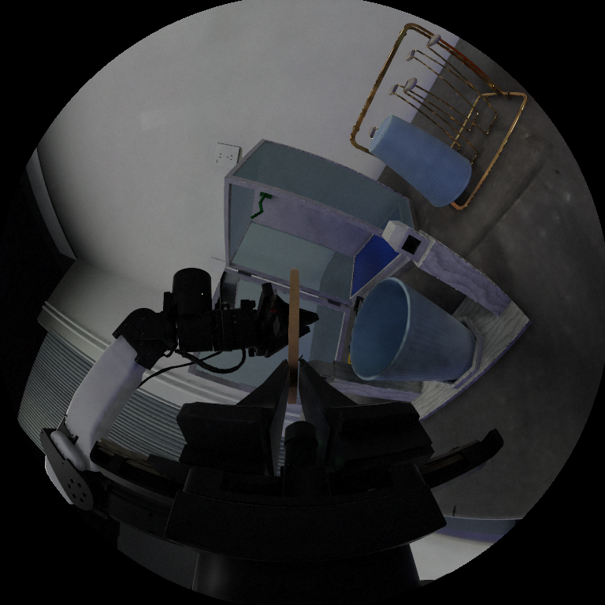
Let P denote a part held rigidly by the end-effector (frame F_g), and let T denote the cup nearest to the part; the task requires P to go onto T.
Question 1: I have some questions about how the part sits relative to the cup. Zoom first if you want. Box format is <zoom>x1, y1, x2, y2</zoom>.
<zoom>210, 180, 450, 420</zoom>
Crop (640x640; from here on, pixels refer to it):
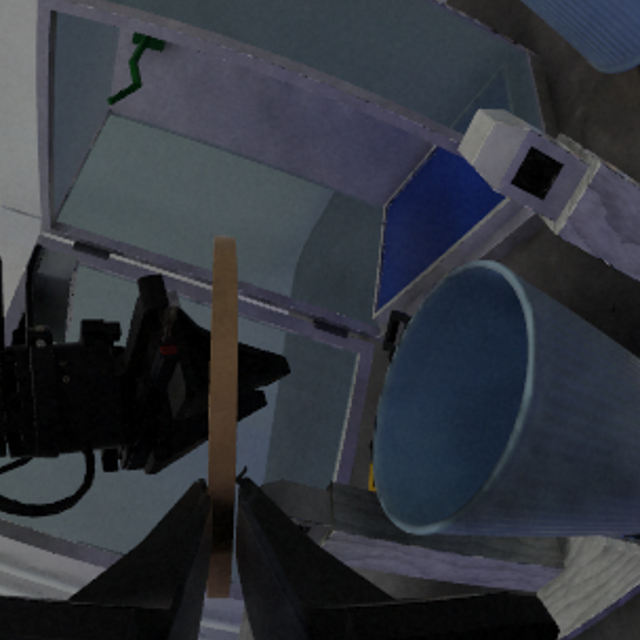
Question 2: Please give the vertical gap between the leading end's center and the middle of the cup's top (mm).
51.6
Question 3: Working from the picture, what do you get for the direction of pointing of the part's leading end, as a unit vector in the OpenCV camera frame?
[1.00, 0.03, 0.06]
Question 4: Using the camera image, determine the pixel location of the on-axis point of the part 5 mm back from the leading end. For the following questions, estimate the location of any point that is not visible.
(212, 416)
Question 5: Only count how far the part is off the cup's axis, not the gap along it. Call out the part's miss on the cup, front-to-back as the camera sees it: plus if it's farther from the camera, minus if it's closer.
+30.0 mm
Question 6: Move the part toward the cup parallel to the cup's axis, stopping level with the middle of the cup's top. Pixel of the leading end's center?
(374, 457)
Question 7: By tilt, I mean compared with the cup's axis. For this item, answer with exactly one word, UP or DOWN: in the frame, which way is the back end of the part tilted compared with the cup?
DOWN
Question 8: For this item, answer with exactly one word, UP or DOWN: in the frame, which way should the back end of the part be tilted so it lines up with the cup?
UP
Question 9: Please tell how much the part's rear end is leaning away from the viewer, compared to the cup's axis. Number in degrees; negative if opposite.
7
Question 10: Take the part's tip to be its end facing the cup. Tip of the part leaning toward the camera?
Yes
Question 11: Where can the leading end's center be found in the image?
(228, 417)
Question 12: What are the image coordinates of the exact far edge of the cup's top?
(381, 385)
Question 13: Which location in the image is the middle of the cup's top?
(439, 393)
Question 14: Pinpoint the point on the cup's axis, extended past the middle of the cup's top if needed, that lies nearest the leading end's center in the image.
(273, 340)
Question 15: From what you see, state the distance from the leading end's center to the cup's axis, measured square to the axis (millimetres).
39.0
